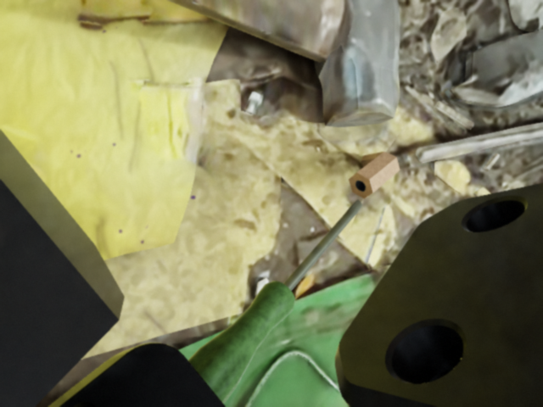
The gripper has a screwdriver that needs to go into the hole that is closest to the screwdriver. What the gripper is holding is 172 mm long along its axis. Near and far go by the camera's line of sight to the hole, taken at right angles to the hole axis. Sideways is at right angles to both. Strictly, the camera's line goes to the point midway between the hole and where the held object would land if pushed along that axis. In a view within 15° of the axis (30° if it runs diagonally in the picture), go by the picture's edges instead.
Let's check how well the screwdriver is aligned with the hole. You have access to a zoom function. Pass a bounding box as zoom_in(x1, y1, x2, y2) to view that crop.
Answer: zoom_in(300, 160, 400, 260)
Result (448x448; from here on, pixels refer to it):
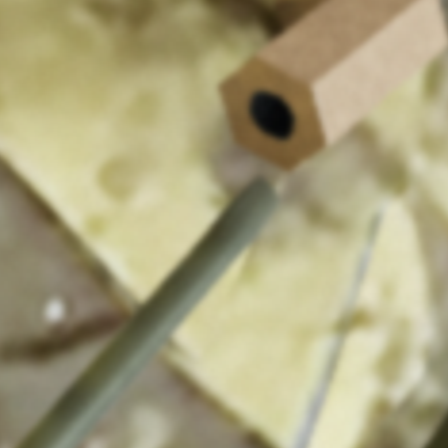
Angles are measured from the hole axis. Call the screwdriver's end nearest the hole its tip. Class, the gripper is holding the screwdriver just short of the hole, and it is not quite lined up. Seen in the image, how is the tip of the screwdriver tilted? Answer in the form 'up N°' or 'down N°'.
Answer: up 6°
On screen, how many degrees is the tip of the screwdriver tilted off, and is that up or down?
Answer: 6°, up
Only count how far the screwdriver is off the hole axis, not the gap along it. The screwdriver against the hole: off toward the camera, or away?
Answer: toward the camera
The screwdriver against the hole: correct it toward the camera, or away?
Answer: away
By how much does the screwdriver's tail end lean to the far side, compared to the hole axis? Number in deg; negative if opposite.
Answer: -2
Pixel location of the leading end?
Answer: x=270, y=188
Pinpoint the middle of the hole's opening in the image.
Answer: x=271, y=115
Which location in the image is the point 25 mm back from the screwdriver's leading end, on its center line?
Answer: x=167, y=307
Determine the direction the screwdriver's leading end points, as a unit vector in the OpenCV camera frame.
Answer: [0.60, -0.54, 0.59]
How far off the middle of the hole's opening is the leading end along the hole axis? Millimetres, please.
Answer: 9.5 mm
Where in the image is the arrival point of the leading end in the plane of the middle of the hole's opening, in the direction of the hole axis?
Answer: x=312, y=152
